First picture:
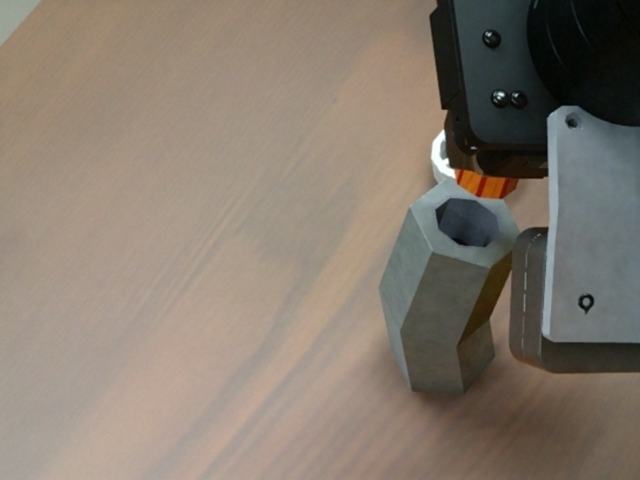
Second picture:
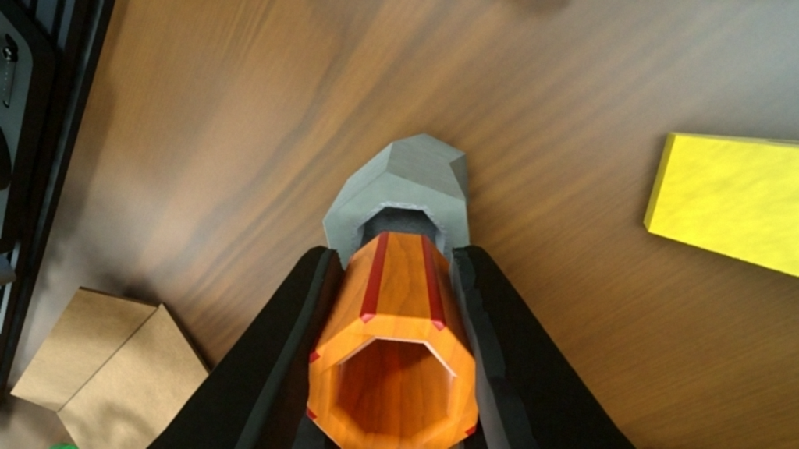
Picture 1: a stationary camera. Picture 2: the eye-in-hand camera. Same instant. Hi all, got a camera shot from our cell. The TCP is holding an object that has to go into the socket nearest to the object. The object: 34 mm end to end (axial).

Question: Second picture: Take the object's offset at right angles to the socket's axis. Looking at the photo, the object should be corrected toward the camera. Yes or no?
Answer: No
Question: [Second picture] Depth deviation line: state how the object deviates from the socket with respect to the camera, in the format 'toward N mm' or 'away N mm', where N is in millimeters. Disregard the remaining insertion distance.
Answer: toward 1.9 mm
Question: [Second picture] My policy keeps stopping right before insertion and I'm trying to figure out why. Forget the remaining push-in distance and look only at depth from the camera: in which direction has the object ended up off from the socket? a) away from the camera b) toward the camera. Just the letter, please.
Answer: b
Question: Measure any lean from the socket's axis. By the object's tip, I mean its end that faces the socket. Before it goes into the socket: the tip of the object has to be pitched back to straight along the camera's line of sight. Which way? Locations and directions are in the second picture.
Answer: Toward the lens
